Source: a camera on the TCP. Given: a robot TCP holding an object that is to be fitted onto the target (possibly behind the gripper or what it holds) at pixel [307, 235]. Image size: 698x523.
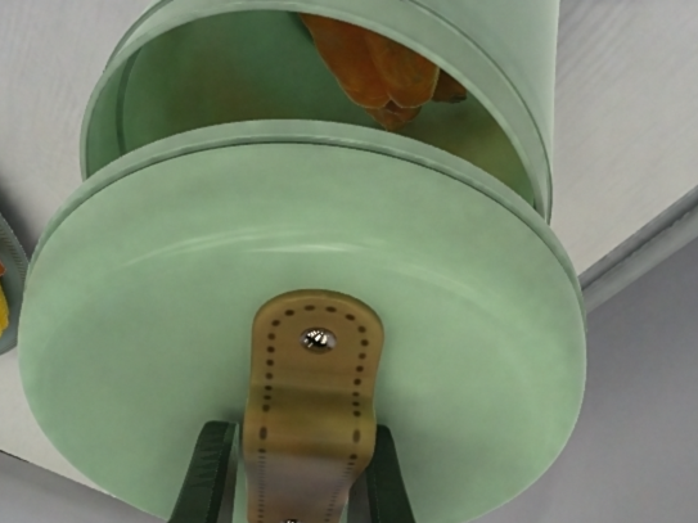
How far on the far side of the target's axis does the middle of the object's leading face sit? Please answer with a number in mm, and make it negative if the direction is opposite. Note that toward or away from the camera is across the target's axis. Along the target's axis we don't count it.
6.8
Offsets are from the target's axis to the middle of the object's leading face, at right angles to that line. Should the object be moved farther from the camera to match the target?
No
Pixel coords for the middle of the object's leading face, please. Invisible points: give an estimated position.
(310, 350)
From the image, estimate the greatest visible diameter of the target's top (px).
485 px
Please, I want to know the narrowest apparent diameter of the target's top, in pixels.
359 px
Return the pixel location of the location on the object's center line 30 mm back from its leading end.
(301, 475)
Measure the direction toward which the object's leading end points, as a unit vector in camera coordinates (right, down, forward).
[0.01, -0.79, 0.61]
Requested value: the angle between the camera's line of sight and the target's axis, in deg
44 degrees
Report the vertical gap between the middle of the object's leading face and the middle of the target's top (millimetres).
25.4 mm
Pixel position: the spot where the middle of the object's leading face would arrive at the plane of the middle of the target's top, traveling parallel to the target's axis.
(335, 267)
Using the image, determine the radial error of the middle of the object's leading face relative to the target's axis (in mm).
10.6 mm
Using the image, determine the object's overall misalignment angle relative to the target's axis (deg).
10 degrees
